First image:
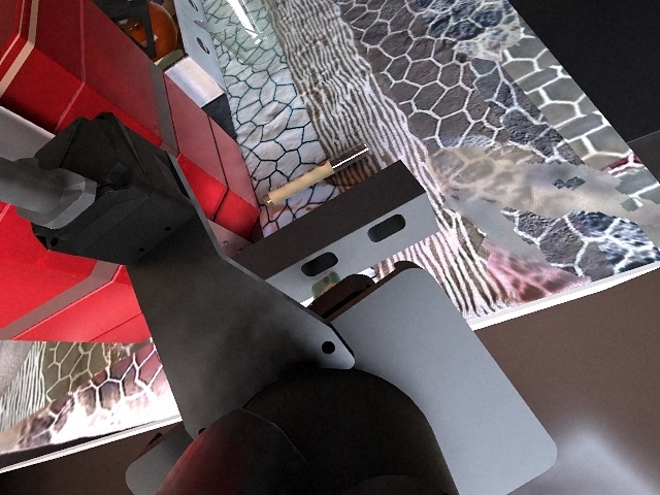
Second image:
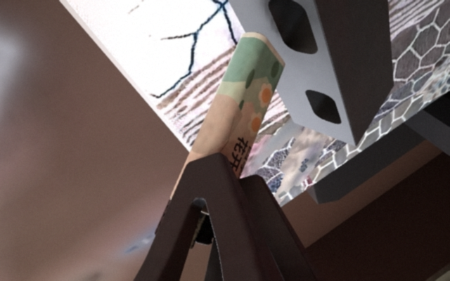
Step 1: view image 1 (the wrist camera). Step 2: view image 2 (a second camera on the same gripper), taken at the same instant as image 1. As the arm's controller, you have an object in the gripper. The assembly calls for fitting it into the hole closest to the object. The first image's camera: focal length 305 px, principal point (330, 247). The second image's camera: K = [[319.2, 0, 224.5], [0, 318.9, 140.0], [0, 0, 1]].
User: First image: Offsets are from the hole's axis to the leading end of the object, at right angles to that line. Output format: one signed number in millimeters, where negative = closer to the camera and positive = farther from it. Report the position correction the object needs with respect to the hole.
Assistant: -5

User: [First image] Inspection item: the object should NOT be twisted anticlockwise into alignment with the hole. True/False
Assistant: True

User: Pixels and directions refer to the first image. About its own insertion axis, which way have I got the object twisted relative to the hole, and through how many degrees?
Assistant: Counterclockwise, through 4 degrees.

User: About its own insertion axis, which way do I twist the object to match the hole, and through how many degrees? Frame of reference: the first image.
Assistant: Clockwise, through 4 degrees.

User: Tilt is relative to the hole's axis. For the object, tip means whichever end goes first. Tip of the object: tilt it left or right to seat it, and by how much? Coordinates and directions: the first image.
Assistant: Right by 3°

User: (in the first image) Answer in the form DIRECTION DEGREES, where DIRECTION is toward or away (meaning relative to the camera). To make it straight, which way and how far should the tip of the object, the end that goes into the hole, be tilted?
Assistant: toward 12

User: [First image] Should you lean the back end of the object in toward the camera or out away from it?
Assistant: away

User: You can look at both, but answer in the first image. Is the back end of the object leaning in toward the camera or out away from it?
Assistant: toward
